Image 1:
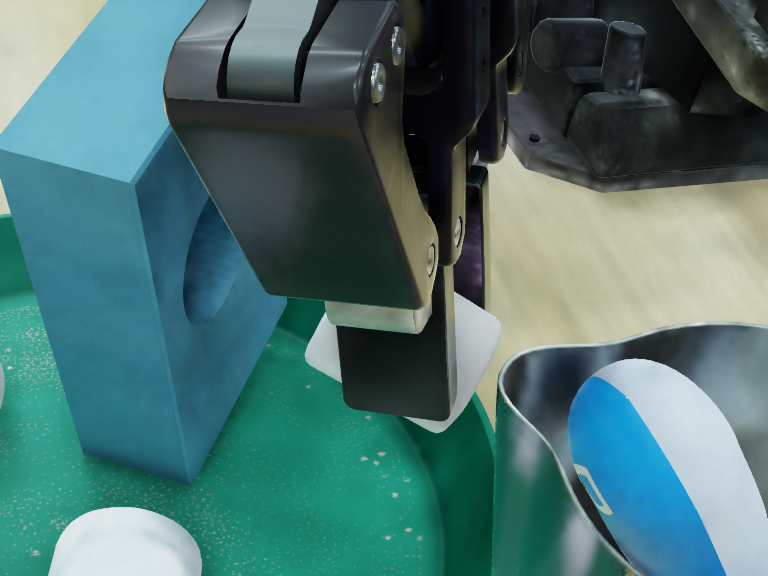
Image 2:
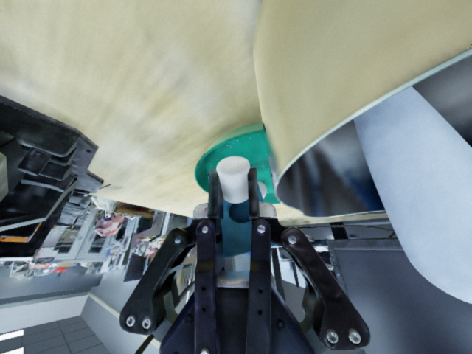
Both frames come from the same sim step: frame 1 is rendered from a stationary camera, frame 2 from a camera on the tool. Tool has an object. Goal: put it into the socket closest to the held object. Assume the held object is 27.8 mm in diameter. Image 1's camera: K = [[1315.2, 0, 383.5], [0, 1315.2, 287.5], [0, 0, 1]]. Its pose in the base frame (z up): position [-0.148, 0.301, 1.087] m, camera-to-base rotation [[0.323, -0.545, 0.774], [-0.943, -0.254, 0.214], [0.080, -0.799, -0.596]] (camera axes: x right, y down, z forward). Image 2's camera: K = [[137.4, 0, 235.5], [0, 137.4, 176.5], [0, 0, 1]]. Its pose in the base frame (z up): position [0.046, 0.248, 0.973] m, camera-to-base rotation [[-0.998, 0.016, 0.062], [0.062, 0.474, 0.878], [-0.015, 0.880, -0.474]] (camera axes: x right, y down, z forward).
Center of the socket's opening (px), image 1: (217, 250)
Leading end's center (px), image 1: (334, 299)
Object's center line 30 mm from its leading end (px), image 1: (461, 373)
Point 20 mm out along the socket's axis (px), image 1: (310, 275)
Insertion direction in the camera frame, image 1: [-0.94, -0.25, 0.21]
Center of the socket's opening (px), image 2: (241, 207)
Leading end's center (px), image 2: (236, 192)
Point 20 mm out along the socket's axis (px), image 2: (241, 201)
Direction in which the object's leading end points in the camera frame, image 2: [0.10, 0.76, 0.64]
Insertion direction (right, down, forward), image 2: [0.06, 0.47, 0.88]
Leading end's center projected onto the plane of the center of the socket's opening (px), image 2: (238, 201)
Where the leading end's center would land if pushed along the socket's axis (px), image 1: (225, 269)

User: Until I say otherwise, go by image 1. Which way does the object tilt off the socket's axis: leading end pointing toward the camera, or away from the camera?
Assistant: Toward

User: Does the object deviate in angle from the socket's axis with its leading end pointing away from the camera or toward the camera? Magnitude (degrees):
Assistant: Toward, 16°

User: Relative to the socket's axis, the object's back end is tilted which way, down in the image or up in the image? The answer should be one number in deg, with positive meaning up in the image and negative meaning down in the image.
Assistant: -15

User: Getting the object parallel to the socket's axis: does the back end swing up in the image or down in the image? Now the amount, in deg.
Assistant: Up, 15°

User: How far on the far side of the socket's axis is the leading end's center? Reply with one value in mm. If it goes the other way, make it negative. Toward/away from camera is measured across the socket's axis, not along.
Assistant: +7.6

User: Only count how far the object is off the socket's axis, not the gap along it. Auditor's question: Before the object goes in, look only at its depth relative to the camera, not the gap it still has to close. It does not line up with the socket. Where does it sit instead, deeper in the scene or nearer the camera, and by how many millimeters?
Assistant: Deeper in the scene, 7.6 mm

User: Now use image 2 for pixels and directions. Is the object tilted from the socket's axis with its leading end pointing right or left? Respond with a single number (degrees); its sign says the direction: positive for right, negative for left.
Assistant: 0
